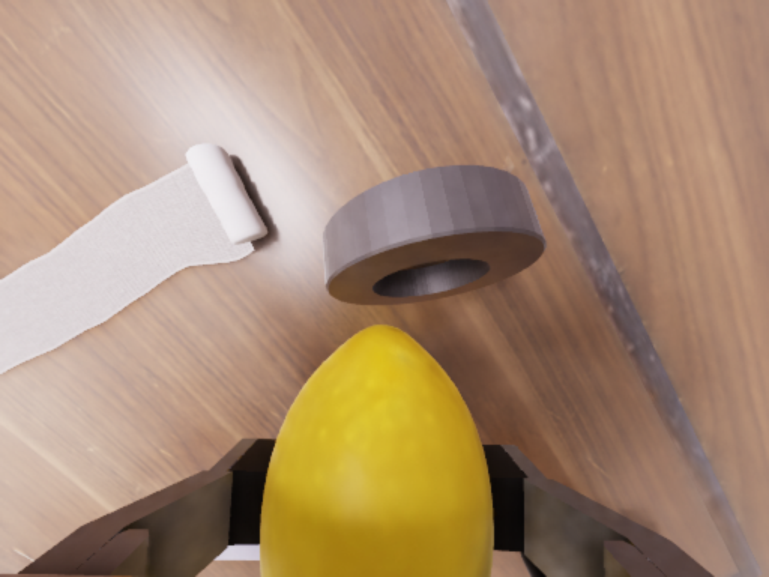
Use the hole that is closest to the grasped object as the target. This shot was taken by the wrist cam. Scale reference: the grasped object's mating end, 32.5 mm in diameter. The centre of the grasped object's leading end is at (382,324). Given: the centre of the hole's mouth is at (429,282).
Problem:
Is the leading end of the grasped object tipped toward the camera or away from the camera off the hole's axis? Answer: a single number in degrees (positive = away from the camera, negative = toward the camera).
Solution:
-11
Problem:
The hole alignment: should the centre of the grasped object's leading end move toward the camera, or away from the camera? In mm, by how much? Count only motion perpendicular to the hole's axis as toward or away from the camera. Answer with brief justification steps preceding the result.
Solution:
Leading end at (382,324), hole at (429,282)
Gap along the axis ≈ 10.4 mm
Pushed straight in, it lands at (377,291)
Its miss has a component of 0.6 px away from the camera
Scale that way ≈ 0.85 px/mm
Offset = 0.6 / 0.85 = 0.7 mm
So: 0.7 mm toward
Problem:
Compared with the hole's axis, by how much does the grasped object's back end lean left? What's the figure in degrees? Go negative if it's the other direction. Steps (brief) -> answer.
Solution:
Leading end at (382,324)
50 mm back along its center line: (378,500)
If it were straight, that would be at (410,530)
The difference has a component of 33.5 px left
At about 3.76 px/mm, that's 33.5 / 3.76 = 8.9 mm
Its back end leans asin(8.9 / 50) = 10° that way, so its leading end points right
So: 10
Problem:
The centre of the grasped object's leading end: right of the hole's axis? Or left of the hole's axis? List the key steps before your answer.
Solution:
Leading end at (382,324), hole at (429,282)
Gap along the axis ≈ 10.4 mm
Pushed straight in, it lands at (377,291)
Its miss has a component of 52.3 px left
Scale that way ≈ 3.3 px/mm
Offset = 52.3 / 3.3 = 15.8 mm
So: Left
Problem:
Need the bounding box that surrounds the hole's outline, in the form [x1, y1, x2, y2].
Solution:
[372, 259, 490, 297]
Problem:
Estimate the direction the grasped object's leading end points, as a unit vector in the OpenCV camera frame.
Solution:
[0.02, -1.00, 0.05]
